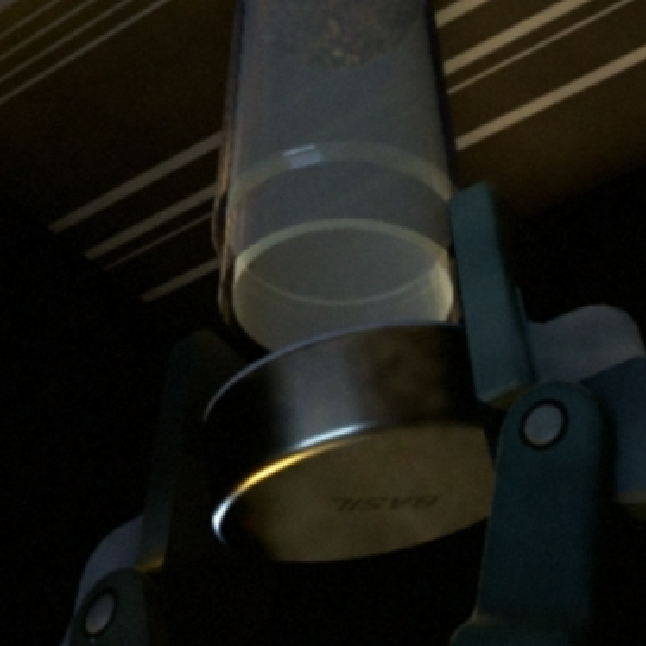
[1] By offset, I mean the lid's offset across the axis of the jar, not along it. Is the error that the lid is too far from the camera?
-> No
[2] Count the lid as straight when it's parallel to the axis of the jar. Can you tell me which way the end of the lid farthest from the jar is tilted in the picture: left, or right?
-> Right
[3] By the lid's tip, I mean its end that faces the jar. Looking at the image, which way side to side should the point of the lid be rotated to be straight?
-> Right
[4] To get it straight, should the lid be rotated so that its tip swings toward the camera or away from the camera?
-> Away from the camera
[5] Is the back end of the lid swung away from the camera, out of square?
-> Yes
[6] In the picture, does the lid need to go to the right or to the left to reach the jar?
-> It needs to go to the left.
